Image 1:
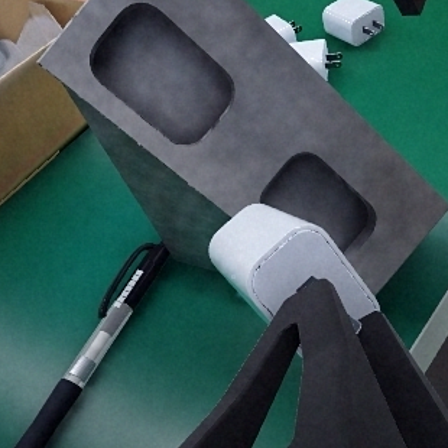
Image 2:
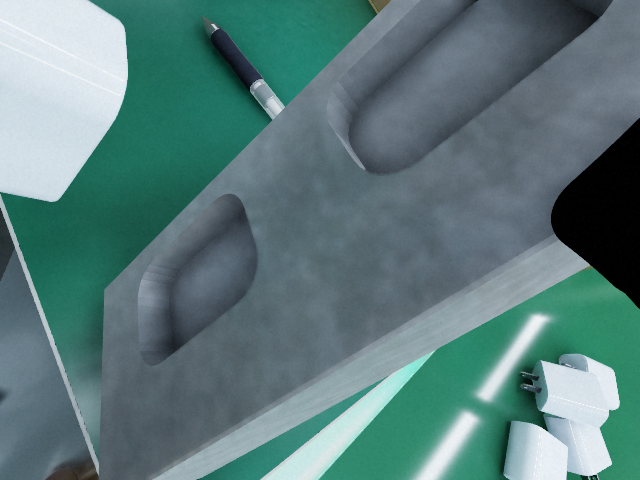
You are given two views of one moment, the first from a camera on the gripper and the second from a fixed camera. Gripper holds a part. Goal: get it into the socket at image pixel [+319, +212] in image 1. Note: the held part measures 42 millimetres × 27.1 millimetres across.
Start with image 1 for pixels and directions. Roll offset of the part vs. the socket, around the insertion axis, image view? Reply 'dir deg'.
cw 11.1
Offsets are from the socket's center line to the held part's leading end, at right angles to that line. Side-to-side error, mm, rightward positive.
-27.5 mm
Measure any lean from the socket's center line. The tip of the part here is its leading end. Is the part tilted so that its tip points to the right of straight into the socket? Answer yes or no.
no
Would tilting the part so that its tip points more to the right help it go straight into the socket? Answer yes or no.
yes
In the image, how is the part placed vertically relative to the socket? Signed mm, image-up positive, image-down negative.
-11.7 mm
